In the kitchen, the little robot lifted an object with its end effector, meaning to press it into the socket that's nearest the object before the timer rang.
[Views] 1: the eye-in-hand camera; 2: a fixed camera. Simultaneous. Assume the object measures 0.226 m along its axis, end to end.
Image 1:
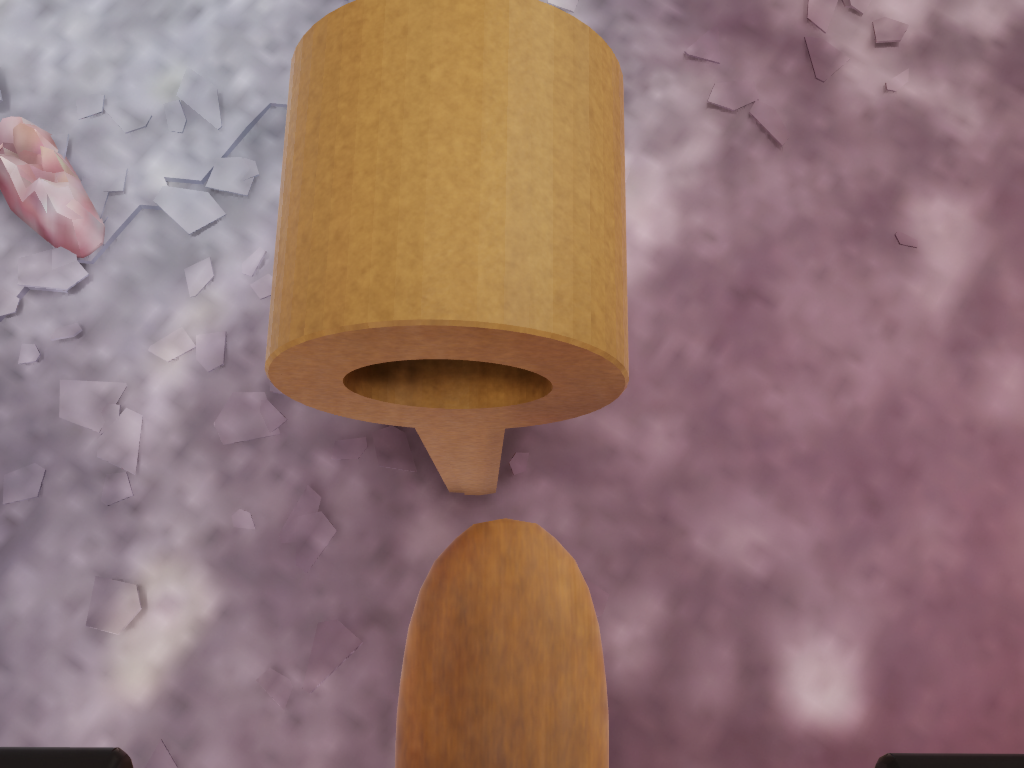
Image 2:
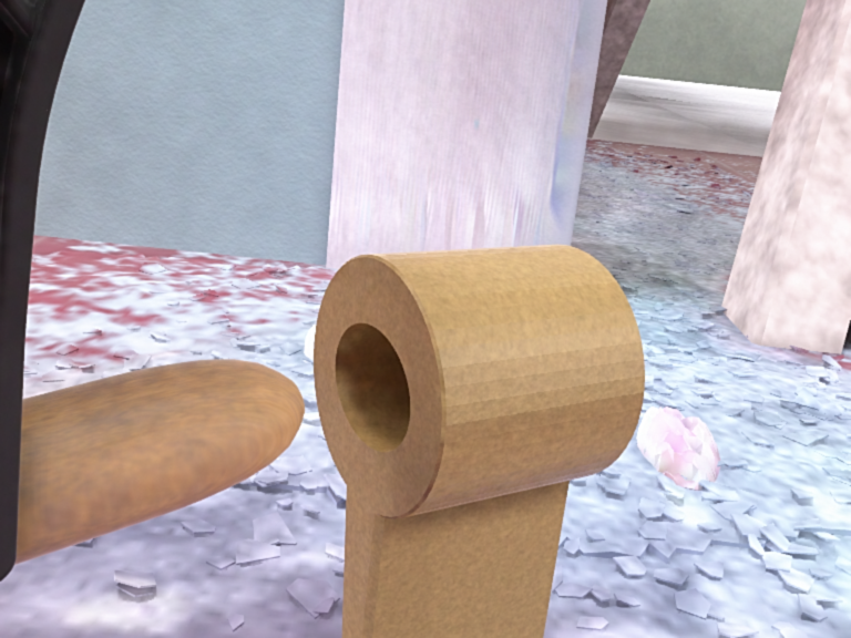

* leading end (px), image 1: [506, 518]
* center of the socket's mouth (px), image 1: [448, 385]
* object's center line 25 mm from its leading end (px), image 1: [504, 701]
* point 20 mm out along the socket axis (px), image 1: [443, 518]
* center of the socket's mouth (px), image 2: [370, 386]
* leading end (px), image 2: [297, 397]
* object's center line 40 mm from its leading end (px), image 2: [75, 463]
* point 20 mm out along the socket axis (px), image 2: [279, 399]
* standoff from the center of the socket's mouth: 20 mm
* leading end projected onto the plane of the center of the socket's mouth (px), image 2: [394, 384]
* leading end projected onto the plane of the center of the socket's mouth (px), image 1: [508, 379]
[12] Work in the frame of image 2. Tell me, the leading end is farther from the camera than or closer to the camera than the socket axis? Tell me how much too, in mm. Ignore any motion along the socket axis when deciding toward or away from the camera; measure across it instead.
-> closer, 10 mm
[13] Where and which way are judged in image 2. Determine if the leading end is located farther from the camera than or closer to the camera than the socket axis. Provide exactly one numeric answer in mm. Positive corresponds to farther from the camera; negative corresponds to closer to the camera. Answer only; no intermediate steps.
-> -10
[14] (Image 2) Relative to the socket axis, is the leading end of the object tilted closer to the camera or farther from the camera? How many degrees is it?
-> closer, 3°
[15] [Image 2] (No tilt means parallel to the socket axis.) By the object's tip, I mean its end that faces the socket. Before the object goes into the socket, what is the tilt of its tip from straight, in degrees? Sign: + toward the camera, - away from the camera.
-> +3°
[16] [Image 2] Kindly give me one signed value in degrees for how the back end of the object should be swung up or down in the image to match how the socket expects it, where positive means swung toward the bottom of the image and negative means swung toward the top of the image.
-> -8°
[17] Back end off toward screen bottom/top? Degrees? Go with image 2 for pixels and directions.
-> Toward screen bottom, 8°
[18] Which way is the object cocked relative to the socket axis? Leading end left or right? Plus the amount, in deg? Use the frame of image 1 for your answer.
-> left, 1°
